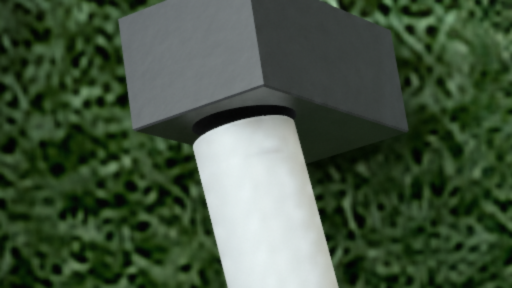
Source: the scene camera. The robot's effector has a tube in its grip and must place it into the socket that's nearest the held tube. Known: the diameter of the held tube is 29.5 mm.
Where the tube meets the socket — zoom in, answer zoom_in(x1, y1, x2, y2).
zoom_in(120, 30, 350, 260)
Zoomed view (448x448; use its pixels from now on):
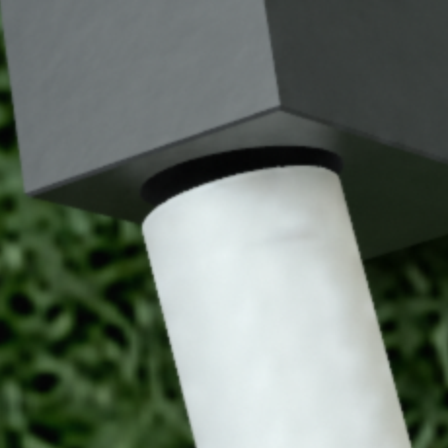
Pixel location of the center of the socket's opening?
(241,179)
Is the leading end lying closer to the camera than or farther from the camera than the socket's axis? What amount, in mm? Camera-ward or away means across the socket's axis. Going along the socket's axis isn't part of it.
3 mm closer
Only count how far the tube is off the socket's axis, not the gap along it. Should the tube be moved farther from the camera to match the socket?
Yes
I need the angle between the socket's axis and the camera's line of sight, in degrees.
74
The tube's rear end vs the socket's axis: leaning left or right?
Right
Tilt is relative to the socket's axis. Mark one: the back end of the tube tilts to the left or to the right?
right
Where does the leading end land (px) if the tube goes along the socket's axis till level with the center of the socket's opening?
(236,174)
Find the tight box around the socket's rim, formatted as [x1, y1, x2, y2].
[139, 145, 343, 210]
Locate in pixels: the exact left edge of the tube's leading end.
(141,227)
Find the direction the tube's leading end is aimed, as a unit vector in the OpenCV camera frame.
[-0.24, -0.93, 0.26]
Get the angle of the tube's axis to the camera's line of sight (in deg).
74
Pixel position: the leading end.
(240,202)
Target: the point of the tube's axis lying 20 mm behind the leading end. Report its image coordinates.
(273,332)
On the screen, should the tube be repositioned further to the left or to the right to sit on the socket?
It should be repositioned further to the right.
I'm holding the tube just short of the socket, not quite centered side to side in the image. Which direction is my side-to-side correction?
Rightward.
